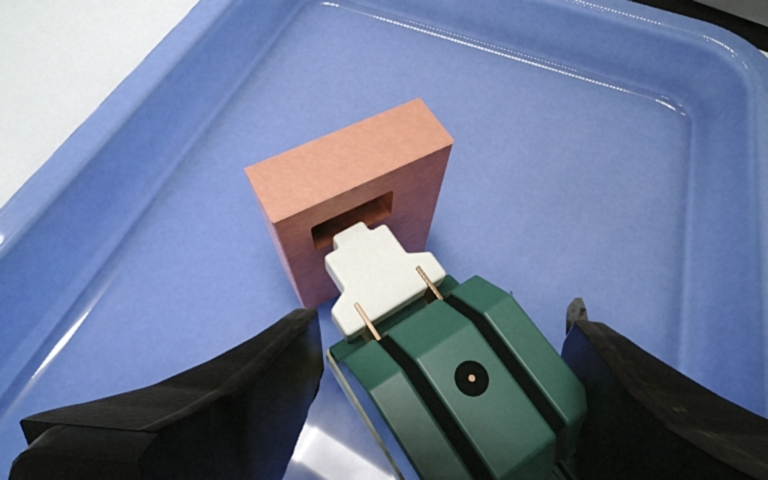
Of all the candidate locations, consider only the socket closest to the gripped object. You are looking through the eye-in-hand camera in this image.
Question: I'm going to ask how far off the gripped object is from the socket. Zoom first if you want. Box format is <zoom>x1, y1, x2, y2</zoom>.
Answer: <zoom>150, 110, 500, 460</zoom>
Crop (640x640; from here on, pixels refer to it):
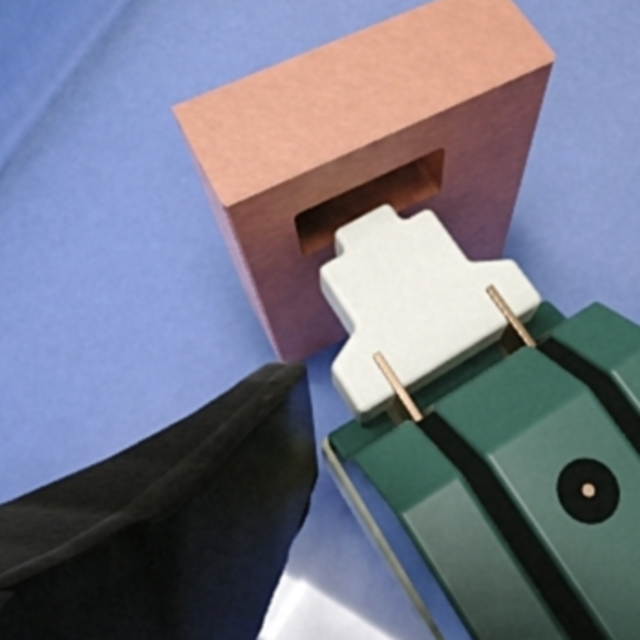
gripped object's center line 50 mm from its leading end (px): [551, 506]
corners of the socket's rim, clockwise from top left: [293, 215], [445, 145], [440, 191], [302, 257]
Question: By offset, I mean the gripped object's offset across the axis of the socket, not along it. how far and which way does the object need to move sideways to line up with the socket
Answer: 4 mm right
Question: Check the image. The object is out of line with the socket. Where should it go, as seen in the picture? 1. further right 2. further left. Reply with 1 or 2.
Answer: 1
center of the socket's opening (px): [372, 202]
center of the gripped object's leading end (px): [360, 227]
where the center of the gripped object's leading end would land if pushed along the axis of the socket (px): [353, 215]
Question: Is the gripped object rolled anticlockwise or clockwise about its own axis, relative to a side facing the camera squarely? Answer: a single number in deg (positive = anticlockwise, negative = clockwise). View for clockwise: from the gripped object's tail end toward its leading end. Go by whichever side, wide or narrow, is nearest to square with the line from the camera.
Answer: -16
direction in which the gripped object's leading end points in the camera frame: [-0.55, -0.77, 0.32]
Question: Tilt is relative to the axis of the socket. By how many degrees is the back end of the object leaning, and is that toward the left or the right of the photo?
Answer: 3°, toward the right.
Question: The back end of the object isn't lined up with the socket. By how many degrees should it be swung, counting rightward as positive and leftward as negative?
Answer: -3°
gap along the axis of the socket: 2 mm
